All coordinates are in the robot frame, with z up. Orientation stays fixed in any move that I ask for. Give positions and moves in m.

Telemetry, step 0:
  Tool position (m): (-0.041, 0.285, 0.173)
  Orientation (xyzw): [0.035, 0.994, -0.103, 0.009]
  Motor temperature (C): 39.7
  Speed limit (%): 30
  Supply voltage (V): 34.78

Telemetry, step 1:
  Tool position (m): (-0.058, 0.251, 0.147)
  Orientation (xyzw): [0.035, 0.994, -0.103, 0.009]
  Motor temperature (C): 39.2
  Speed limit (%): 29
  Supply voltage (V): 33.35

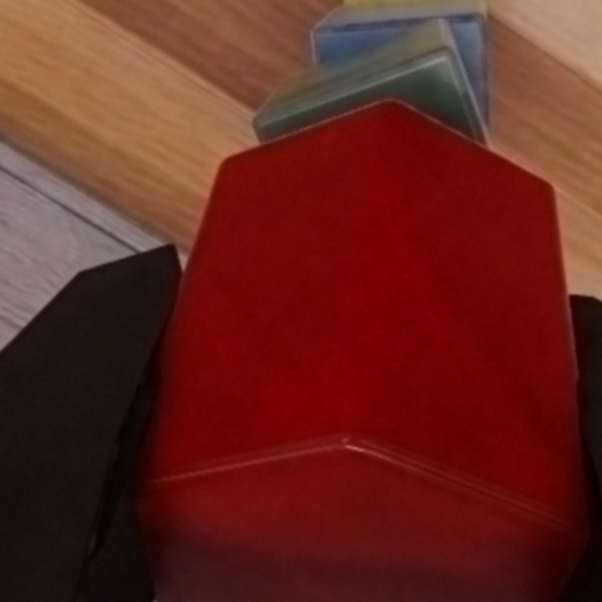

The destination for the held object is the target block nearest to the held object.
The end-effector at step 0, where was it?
(-0.041, 0.285, 0.173)
